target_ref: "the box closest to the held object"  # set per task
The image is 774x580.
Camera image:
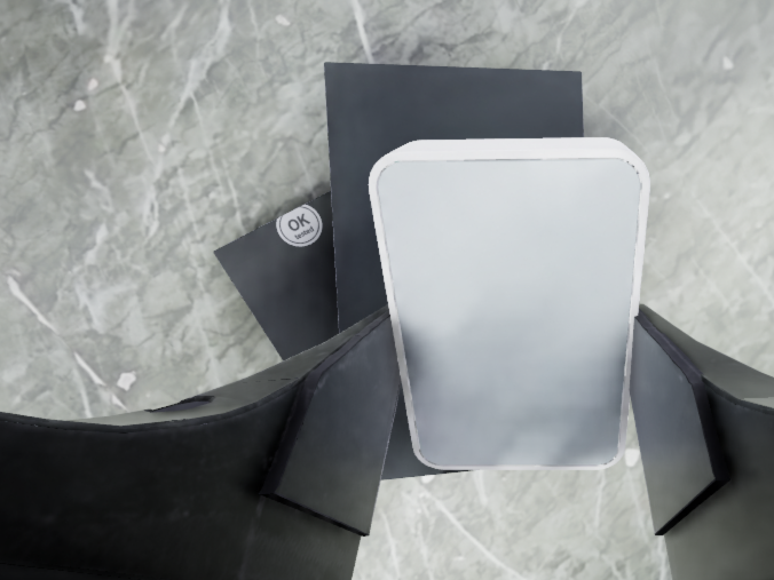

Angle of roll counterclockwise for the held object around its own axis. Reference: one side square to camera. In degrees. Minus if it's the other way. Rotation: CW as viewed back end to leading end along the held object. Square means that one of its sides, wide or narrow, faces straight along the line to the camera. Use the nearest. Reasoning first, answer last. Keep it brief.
Across its leading end, its midline runs from (414, 301) to (622, 300)
Square to the camera, that would run from (413, 291) to (620, 311)
So it's rolled about 7° counterclockwise
=> 7

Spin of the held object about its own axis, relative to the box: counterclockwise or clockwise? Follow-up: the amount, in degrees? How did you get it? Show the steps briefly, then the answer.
Across its leading end, its midline runs from (414, 301) to (622, 300)
Matched to the box, that would run from (414, 300) to (622, 301)
So it's rolled about 1° counterclockwise
=> 1° counterclockwise

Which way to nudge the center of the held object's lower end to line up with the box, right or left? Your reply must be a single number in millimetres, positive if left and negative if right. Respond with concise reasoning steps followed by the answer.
Leading end at (517, 301), box at (467, 272)
Gap along the axis ≈ 34.9 mm
Pushed straight on, it lands at (505, 297)
Its miss has a component of 37.4 px right
Scale that way ≈ 2.53 px/mm
Offset = 37.4 / 2.53 = 14.8 mm
=> 14.8

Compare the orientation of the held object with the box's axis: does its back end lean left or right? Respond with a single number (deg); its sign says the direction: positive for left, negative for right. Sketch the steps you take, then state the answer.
Leading end at (517, 301)
20 mm back along its center line: (514, 332)
If it were straight, that would be at (527, 304)
The difference has a component of 11.9 px left
At about 3.43 px/mm, that's 11.9 / 3.43 = 3.5 mm
Its back end leans asin(3.5 / 20) = 10° that way, so its leading end points right
=> 10

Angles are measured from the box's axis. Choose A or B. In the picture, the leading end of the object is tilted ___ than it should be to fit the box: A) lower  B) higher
B

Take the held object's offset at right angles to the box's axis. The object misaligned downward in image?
Yes

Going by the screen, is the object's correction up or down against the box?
The correction is up on the screen.

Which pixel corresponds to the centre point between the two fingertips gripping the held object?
(515, 297)
